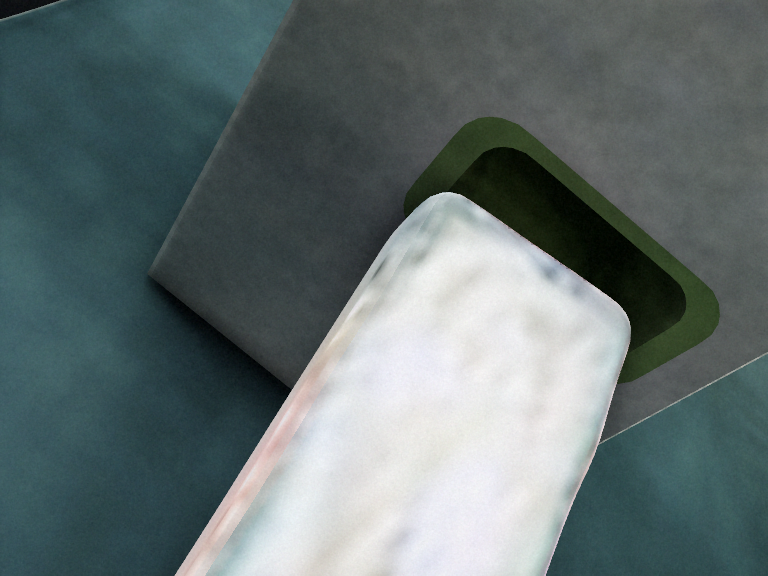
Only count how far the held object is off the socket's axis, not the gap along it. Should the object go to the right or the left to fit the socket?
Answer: It should go to the right.

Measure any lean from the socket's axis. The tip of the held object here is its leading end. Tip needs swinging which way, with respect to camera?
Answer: Away from the camera.

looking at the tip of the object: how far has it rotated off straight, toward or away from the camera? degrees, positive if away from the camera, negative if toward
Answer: -20.6°

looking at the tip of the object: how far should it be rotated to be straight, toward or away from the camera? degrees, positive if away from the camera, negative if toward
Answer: +20.6°
